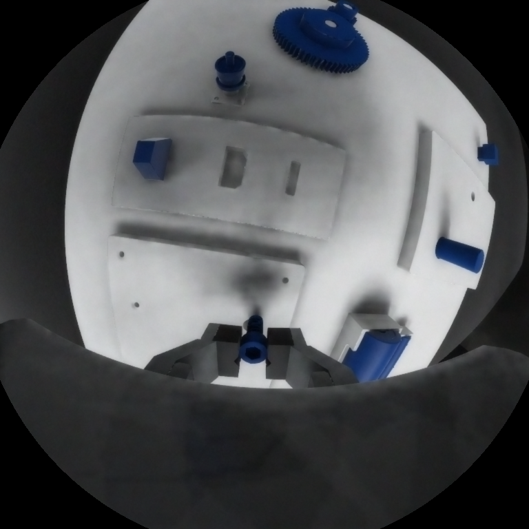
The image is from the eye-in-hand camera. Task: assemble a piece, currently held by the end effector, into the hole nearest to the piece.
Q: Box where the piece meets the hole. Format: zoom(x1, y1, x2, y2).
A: zoom(210, 280, 310, 380)
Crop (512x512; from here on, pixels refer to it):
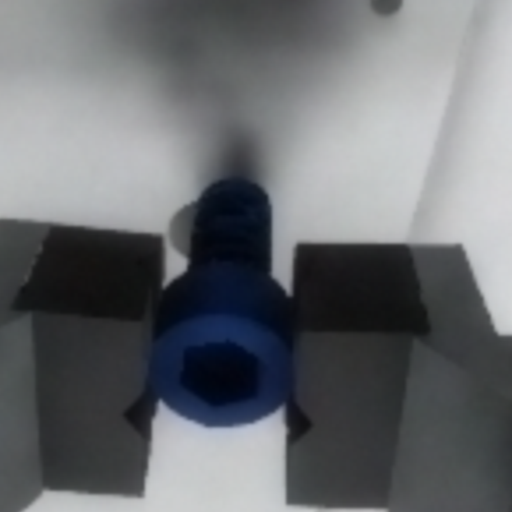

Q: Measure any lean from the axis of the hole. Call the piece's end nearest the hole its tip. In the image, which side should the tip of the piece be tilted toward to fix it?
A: Left

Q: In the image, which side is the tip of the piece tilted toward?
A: Right

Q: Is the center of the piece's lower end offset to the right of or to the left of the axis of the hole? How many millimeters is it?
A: right, 3.4 mm

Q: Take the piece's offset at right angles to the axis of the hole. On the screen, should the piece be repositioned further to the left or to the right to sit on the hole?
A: It should be repositioned further to the left.

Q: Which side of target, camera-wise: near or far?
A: Near.

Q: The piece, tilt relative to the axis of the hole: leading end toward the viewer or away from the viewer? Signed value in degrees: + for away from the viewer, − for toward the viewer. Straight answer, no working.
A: 4
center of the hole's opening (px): (205, 231)
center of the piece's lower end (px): (234, 208)
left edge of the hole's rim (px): (168, 235)
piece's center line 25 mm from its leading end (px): (223, 350)
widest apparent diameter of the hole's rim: 73 px
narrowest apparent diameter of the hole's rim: 59 px
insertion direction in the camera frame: [-0.12, -0.30, 0.95]
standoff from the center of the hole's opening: 2.8 mm
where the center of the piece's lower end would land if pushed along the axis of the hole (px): (231, 193)
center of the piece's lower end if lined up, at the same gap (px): (207, 246)
